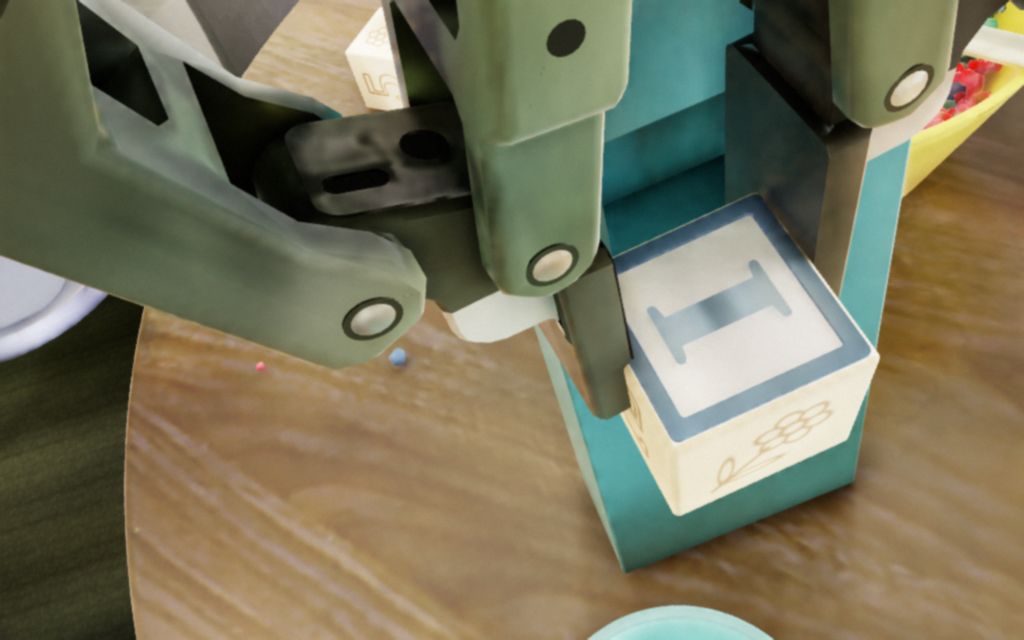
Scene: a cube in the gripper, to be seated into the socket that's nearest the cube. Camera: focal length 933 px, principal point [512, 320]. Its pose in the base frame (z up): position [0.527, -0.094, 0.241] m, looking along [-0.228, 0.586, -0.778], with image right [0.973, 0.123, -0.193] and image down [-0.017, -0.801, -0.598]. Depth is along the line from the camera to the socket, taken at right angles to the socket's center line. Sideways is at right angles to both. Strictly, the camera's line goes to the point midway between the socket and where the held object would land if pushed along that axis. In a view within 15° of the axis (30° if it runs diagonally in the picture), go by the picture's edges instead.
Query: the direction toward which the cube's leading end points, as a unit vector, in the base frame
[-0.45, 0.88, 0.16]
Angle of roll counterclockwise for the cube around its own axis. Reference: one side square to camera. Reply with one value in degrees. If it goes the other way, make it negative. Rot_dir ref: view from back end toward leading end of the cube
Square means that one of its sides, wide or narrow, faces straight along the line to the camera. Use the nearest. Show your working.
Across its leading end, its midline runs from [581, 318] to [753, 244]
Square to the camera, that would run from [585, 327] to [752, 233]
So it's rolled about 13° clockwise
Answer: -13
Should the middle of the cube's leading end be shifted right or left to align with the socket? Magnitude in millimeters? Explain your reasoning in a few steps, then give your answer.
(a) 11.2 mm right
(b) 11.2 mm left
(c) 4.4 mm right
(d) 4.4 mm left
Leading end at [667, 281], socket at [693, 183]
Gap along the axis ≈ 13.2 mm
Pushed straight in, it lands at [634, 224]
Its miss has a component of 72.1 px left
Scale that way ≈ 6.44 px/mm
Offset = 72.1 / 6.44 = 11.2 mm
Answer: a
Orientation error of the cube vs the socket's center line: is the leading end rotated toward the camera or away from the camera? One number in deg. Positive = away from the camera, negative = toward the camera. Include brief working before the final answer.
If it were straight, the cube would be seen about 53° from end-on
It's seen about 63° from end-on
Its back end leans 63 - 53 = 10° away from the camera, so its leading end points toward the camera
Answer: -10
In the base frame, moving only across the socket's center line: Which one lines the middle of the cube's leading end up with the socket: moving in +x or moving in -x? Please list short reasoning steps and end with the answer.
Move right ≈ 11.2 mm, along [0.86, 0.40, 0.31]
Move away from the camera ≈ -0.6 mm, along [0.28, 0.13, -0.95]
x: 11.2 × 0.86 + -0.6 × 0.28 = 9.5 mm
Answer: +x
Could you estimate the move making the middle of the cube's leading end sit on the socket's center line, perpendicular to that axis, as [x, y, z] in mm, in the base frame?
[9.4, 4.4, 4.1]
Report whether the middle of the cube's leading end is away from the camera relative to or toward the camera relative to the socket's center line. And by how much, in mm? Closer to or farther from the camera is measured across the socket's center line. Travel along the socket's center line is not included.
Away, 0.6 mm
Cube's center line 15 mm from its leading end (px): [714, 362]
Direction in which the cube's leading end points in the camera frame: [-0.36, -0.79, 0.49]
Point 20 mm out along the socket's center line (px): [752, 270]
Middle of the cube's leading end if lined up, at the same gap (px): [731, 239]
